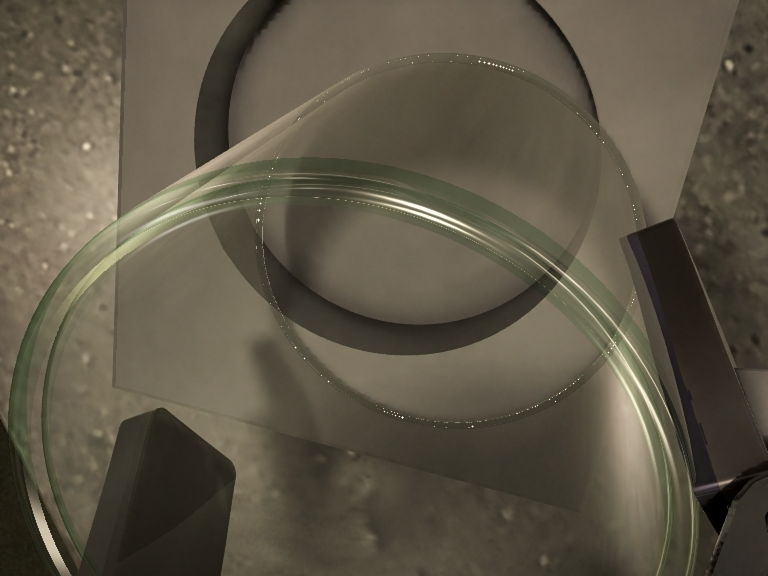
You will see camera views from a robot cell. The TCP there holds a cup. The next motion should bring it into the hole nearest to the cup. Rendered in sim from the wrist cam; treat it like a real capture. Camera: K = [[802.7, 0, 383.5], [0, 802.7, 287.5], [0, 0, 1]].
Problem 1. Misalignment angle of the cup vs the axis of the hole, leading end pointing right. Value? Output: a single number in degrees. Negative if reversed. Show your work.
Leading end at (442, 254)
50 mm back along its center line: (395, 358)
If it were straight, that would be at (388, 353)
The difference has a component of 6.7 px right
At about 6.48 px/mm, that's 6.7 / 6.48 = 1.0 mm
Its tail end leans asin(1.0 / 50) = 1° that way, so its leading end points left
Answer: -1
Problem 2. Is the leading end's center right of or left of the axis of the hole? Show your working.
Leading end at (442, 254), hole at (386, 165)
Gap along the axis ≈ 0.7 mm
Pushed straight in, it lands at (442, 253)
Its miss has a component of 57.8 px right
Scale that way ≈ 4.76 px/mm
Offset = 57.8 / 4.76 = 12.1 mm
Answer: right
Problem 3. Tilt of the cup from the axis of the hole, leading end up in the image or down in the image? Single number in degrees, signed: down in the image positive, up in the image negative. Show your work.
Leading end at (442, 254)
50 mm back along its center line: (395, 358)
If it were straight, that would be at (388, 353)
The difference has a component of 4.5 px down in the image
At about 6.01 px/mm, that's 4.5 / 6.01 = 0.7 mm
Its tail end leans asin(0.7 / 50) = 1° that way, so its leading end points up in the image
Answer: -1
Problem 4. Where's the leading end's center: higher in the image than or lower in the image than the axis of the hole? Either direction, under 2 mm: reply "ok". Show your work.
Leading end at (442, 254), hole at (386, 165)
Gap along the axis ≈ 0.7 mm
Pushed straight in, it lands at (442, 253)
Its miss has a component of 84.3 px down in the image
Scale that way ≈ 4.7 px/mm
Offset = 84.3 / 4.7 = 17.9 mm
Answer: lower
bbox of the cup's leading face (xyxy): [257, 52, 644, 424]
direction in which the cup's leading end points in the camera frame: [0.21, -0.35, 0.91]
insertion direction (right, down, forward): [0.23, -0.34, 0.91]
